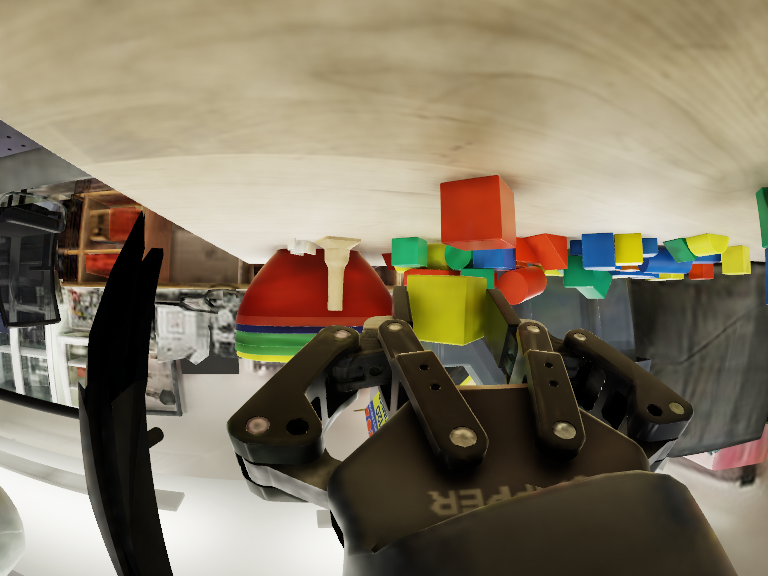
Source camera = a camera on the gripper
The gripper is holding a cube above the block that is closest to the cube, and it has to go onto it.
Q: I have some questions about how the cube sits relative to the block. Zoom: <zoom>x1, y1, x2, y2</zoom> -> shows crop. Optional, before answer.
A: <zoom>320, 170, 550, 400</zoom>
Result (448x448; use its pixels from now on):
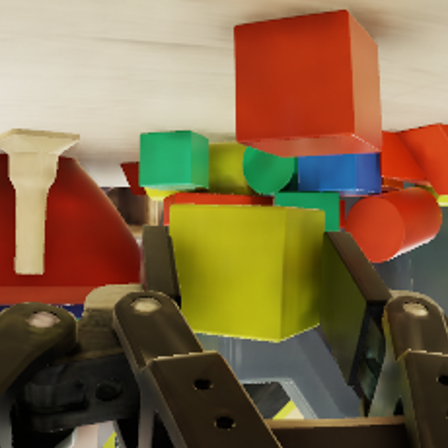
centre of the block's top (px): (313, 147)
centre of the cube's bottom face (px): (251, 206)
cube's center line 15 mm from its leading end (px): (249, 269)
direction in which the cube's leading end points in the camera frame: [0.03, -1.00, -0.02]
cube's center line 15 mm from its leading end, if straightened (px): (250, 269)
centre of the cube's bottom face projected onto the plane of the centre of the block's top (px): (250, 145)
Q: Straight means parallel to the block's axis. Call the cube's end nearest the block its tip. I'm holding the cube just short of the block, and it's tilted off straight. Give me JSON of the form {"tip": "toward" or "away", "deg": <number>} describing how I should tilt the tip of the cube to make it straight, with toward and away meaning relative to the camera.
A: {"tip": "away", "deg": 2}
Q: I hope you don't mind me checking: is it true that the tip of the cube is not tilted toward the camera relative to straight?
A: No
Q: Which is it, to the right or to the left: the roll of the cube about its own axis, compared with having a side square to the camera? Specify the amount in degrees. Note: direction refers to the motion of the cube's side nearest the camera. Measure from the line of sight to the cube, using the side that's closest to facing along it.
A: 23° left
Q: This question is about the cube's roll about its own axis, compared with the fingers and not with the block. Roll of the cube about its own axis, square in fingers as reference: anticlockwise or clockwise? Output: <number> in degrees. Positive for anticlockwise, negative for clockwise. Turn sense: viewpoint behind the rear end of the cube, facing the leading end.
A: 34
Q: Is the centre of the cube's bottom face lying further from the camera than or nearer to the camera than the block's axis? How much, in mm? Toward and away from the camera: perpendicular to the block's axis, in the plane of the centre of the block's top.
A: Hard to tell from this view: probably between 7.0 mm nearer and 7.0 mm further. A closer look or another angle would help.
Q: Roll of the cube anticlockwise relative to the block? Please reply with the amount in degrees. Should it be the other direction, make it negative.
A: -1
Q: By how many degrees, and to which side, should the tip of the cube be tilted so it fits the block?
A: 2° to the left
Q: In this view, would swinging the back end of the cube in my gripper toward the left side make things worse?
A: Yes
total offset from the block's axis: 16.0 mm
